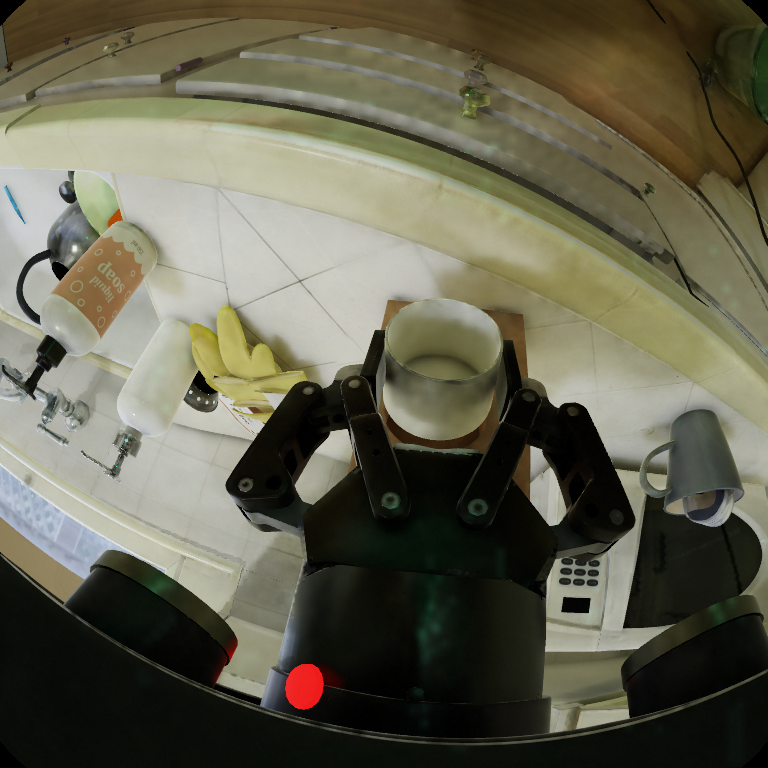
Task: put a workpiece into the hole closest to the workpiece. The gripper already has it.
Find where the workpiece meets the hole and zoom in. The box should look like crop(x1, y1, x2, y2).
crop(330, 320, 560, 550)
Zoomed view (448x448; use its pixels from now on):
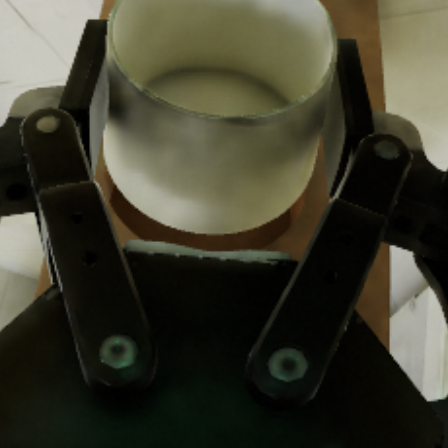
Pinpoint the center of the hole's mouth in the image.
(205, 172)
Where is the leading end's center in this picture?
(209, 147)
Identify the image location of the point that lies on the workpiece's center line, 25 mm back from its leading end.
(213, 100)
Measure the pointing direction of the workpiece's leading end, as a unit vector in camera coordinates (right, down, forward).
[0.07, 0.52, 0.85]
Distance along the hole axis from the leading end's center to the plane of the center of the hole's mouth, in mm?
25 mm
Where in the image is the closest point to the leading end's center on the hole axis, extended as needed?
(211, 131)
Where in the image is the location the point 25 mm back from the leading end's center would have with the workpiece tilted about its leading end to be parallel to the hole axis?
(215, 98)
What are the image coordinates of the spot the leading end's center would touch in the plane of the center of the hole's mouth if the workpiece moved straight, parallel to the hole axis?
(203, 187)
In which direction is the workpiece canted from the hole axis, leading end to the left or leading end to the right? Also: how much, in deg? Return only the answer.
0.6° right
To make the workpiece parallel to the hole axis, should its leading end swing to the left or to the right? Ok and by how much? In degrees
0.6° left
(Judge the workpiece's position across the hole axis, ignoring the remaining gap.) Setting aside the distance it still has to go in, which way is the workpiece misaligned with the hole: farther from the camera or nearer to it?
Nearer
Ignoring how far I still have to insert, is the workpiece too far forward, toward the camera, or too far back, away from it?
It's too far forward.
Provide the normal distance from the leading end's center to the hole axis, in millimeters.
6
